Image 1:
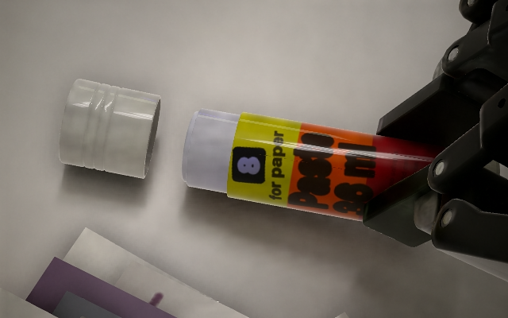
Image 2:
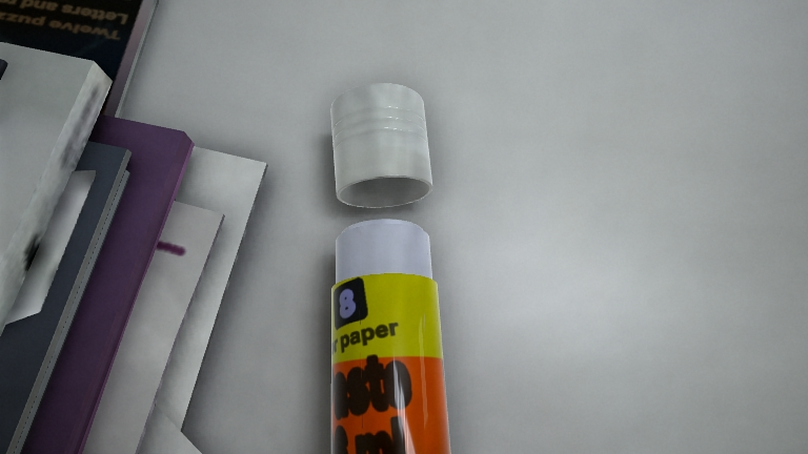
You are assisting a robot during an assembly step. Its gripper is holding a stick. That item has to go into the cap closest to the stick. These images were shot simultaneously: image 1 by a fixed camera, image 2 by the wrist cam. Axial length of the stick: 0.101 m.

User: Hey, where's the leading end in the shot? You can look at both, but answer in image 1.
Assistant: (189, 146)
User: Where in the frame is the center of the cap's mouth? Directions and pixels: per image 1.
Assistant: (152, 137)
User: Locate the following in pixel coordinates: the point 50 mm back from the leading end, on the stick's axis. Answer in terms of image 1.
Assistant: (335, 172)
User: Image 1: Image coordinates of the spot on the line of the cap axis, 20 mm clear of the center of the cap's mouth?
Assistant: (209, 148)
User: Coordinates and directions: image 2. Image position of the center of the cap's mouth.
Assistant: (385, 193)
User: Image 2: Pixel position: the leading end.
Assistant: (382, 234)
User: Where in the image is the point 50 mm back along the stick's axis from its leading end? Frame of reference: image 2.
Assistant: (389, 419)
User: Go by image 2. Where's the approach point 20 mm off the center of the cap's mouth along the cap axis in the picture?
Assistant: (390, 258)
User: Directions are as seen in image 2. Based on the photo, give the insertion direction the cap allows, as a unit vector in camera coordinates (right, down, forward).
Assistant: [-0.09, -0.96, 0.25]
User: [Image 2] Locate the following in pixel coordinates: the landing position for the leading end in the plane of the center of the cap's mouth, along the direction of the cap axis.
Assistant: (378, 191)
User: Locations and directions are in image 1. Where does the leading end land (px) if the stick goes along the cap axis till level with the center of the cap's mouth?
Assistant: (151, 138)
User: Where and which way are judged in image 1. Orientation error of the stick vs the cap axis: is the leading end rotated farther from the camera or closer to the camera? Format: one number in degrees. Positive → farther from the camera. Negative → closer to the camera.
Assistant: +7
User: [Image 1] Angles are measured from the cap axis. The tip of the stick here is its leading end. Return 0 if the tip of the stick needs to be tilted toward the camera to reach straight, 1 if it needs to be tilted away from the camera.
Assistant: 0
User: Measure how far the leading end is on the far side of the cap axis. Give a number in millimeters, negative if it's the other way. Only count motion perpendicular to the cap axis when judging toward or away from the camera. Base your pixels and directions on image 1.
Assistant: -2.6
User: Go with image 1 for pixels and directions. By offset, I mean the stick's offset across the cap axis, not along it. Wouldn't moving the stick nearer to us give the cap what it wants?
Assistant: No
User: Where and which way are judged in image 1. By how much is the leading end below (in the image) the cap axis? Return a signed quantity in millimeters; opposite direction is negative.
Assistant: +0.5
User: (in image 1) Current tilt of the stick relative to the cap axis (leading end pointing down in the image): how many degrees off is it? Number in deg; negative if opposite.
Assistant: +1
